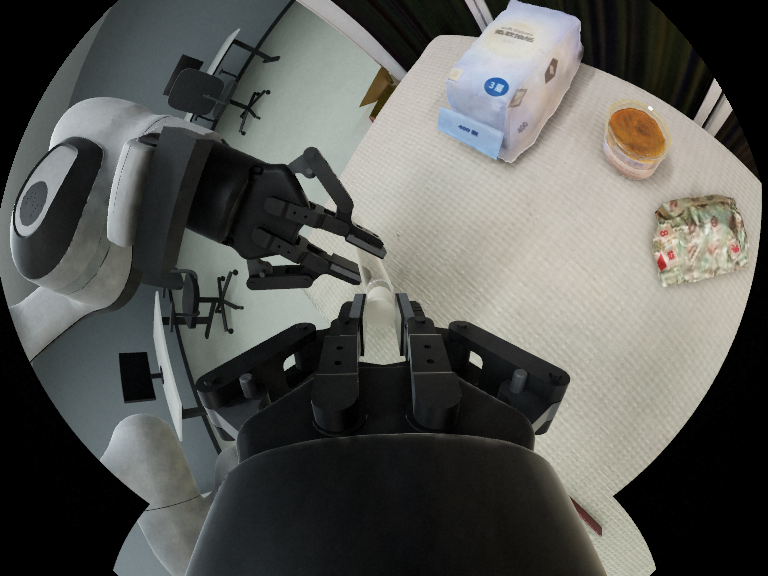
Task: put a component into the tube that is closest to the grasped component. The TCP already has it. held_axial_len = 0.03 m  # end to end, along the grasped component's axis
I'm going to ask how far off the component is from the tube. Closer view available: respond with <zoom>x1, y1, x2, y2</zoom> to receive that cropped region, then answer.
<zoom>340, 250, 440, 350</zoom>
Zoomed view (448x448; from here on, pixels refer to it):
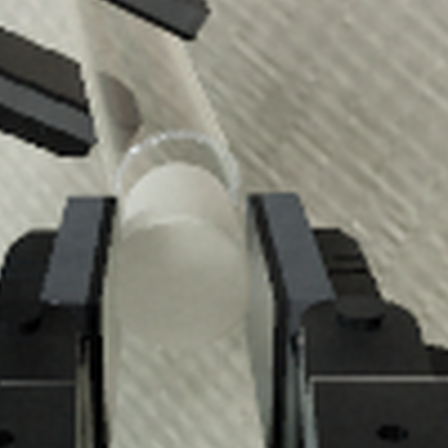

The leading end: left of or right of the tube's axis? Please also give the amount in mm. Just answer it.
0.8 mm left

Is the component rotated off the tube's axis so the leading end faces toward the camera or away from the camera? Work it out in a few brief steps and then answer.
Leading end at (178, 211)
30 mm back along its center line: (181, 287)
If it were straight, that would be at (216, 324)
The difference has a component of 42.1 px toward the camera
At about 6.08 px/mm, that's 42.1 / 6.08 = 6.9 mm
Its tail end leans asin(6.9 / 30) = 13° that way, so its leading end points away from the camera
So: away

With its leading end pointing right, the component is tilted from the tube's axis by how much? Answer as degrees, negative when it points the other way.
5

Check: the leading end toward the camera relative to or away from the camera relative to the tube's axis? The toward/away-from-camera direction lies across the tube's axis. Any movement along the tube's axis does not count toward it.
away
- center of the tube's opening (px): (176, 190)
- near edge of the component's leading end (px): (163, 163)
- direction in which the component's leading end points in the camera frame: [-0.03, -0.30, 0.95]
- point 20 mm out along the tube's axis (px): (200, 258)
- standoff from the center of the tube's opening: 3.9 mm
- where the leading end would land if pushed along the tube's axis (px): (174, 199)
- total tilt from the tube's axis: 14 degrees
